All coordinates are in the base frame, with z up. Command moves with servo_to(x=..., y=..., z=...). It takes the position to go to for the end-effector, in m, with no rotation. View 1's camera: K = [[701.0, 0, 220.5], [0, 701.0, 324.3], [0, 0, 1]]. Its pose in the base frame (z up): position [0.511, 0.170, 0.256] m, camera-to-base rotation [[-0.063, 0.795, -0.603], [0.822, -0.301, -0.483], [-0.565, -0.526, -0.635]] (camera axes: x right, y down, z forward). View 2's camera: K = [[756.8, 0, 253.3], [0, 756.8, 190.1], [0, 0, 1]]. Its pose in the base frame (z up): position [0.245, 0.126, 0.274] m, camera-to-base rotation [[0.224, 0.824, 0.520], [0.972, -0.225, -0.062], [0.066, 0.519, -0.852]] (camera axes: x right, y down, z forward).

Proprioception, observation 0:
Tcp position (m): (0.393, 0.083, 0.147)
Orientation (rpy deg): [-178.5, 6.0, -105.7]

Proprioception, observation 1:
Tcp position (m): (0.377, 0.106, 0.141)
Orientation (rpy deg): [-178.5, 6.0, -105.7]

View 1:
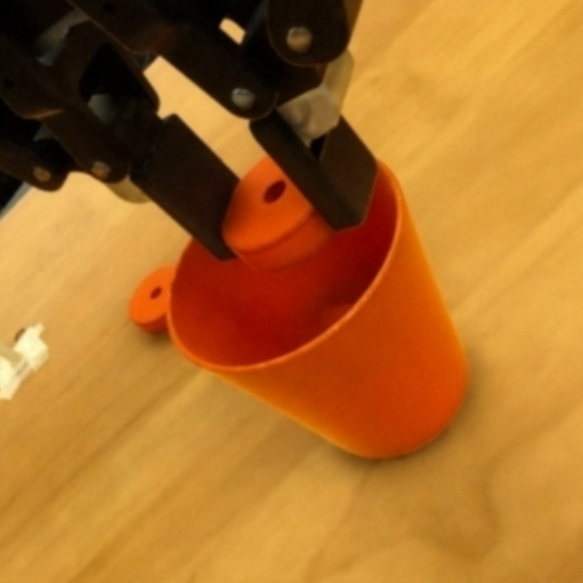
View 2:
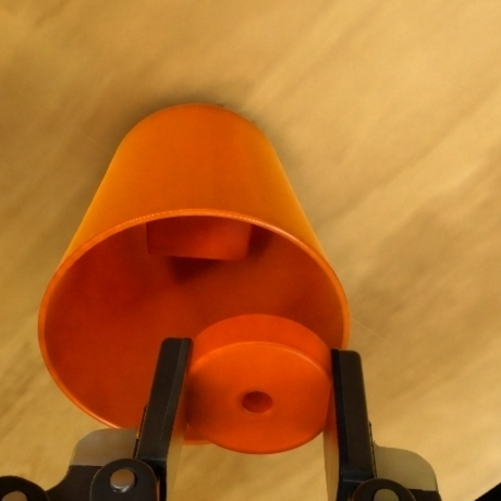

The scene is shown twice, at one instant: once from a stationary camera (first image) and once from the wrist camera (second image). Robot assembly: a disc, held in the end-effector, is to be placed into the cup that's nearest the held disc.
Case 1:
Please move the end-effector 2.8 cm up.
servo_to(x=0.377, y=0.106, z=0.169)

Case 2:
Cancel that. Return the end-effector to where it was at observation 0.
servo_to(x=0.393, y=0.083, z=0.147)
